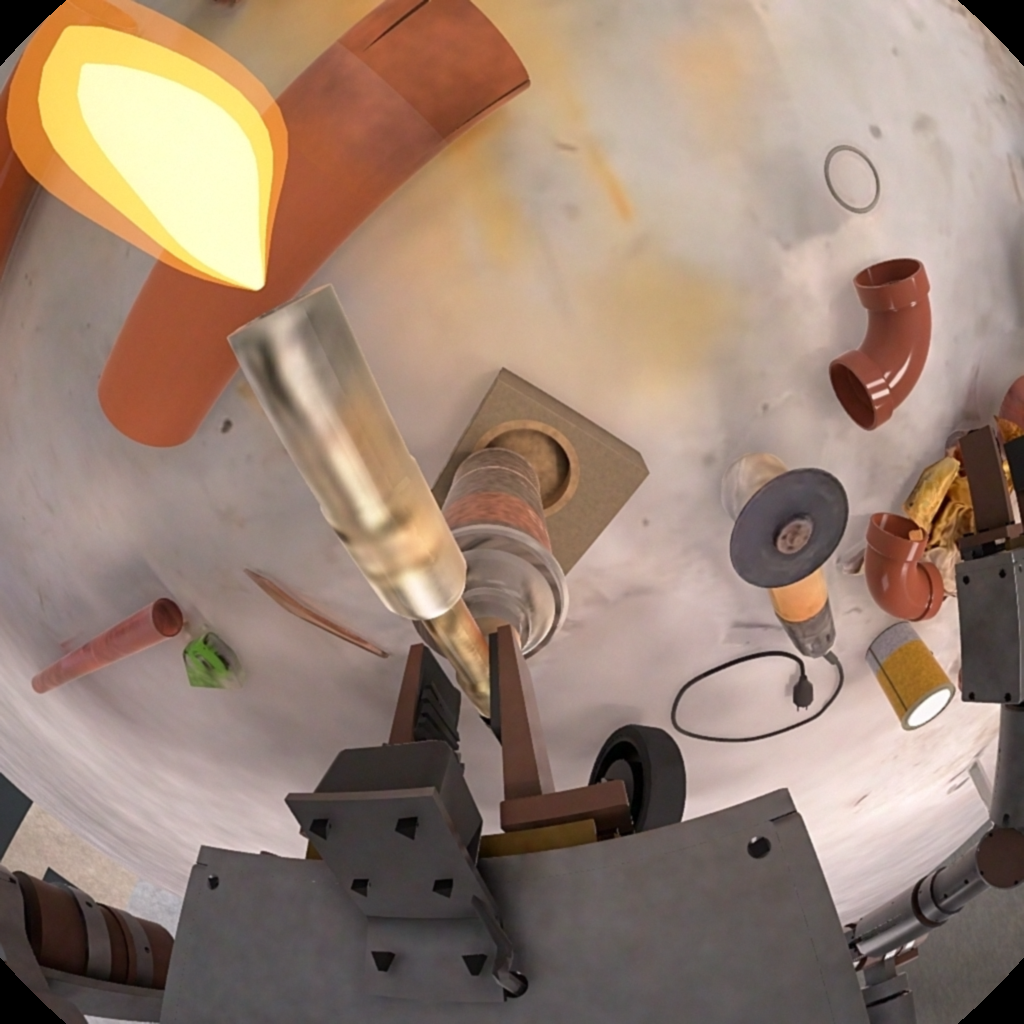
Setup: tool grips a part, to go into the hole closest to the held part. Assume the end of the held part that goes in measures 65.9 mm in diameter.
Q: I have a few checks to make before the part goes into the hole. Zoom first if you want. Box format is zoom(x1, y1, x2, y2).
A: zoom(240, 320, 760, 840)
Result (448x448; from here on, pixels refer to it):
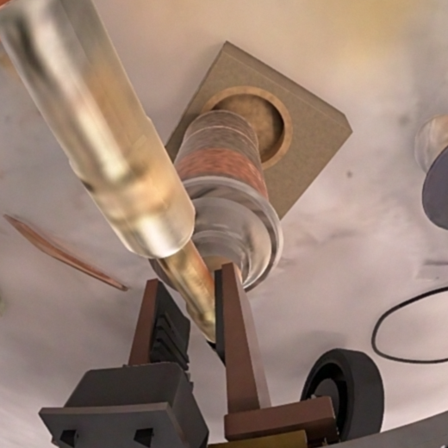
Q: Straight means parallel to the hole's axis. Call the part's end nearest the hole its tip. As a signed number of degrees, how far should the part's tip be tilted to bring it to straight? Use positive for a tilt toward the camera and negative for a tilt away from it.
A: +10°
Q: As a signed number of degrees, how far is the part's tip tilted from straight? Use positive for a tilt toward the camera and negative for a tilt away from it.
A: -10°
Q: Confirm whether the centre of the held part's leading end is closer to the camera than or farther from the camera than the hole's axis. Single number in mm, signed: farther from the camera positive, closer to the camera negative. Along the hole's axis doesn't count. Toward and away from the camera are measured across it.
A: 15.1
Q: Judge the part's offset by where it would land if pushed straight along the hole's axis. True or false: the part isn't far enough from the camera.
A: False
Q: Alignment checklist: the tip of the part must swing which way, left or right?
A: right
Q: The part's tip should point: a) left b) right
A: b
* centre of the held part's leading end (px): [220, 146]
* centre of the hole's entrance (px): [244, 131]
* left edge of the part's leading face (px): [183, 141]
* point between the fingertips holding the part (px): [200, 295]
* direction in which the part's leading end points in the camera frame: [0.00, -0.33, 0.94]
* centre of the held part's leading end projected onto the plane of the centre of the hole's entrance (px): [221, 143]
